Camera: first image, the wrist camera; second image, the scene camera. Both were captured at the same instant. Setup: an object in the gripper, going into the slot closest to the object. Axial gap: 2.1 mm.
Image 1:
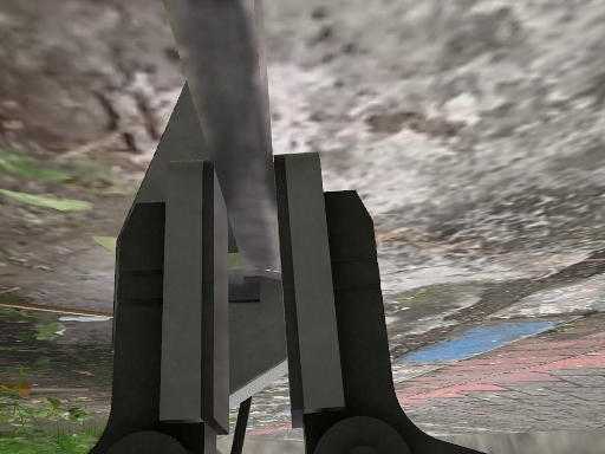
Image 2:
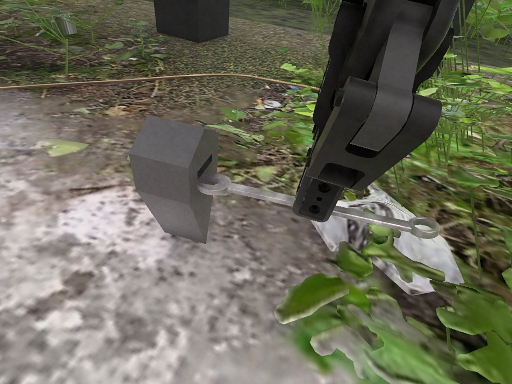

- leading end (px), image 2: (199, 180)
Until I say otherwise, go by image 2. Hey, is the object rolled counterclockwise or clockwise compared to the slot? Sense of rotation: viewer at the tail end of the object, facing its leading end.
clockwise
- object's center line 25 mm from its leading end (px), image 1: (260, 257)
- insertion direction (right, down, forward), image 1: [-0.03, 0.30, 0.95]
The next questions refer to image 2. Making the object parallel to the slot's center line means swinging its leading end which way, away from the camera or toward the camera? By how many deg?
0°
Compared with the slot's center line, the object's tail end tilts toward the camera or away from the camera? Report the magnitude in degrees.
0°
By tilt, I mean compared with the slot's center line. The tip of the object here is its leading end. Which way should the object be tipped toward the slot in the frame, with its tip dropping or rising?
rising
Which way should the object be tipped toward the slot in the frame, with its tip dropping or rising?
rising
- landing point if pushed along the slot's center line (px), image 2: (196, 179)
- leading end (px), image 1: (264, 279)
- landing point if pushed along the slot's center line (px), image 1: (264, 281)
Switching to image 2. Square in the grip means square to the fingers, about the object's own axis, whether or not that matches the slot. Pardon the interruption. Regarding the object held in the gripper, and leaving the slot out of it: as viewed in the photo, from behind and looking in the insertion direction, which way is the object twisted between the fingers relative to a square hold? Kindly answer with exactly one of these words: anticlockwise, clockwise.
clockwise
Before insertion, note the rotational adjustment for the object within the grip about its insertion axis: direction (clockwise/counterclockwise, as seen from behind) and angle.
Counterclockwise, 9°
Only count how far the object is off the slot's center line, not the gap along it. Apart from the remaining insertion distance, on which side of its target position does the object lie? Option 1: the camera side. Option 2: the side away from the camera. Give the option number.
1
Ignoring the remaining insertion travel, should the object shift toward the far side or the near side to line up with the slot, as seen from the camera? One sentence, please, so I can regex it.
It should shift toward the far side.
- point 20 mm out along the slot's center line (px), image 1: (203, 273)
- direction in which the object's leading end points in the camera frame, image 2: [-0.97, -0.21, 0.15]
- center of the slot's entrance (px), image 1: (211, 291)
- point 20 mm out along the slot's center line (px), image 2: (232, 172)
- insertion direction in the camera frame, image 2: [-0.96, -0.24, 0.14]
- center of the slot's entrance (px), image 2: (205, 166)
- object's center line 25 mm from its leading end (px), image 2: (235, 188)
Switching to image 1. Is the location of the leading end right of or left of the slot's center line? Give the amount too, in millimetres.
13.8 mm right
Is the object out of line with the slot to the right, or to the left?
right
